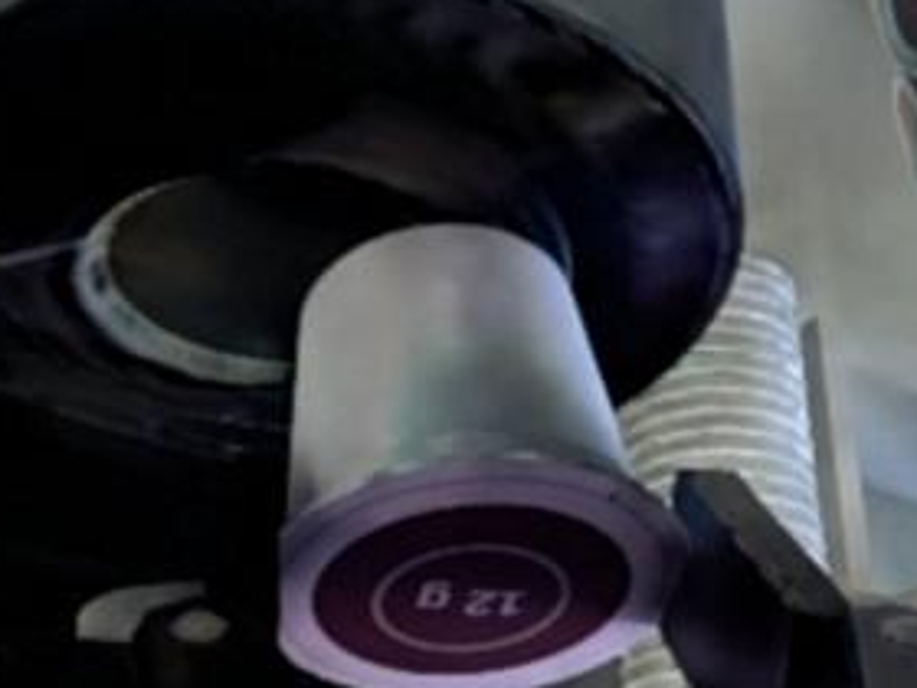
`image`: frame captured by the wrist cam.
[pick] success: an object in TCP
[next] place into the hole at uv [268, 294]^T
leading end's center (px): [434, 319]
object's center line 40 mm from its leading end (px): [467, 565]
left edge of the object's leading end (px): [299, 321]
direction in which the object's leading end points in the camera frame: [-0.02, -0.77, 0.64]
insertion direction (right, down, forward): [0.08, -0.87, 0.49]
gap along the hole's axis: 7.2 mm
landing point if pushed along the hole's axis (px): [436, 276]
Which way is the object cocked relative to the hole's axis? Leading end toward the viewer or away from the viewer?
away
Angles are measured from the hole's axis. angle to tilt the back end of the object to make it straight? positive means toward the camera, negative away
-11°
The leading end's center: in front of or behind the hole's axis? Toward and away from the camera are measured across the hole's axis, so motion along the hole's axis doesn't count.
in front
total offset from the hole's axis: 24.5 mm
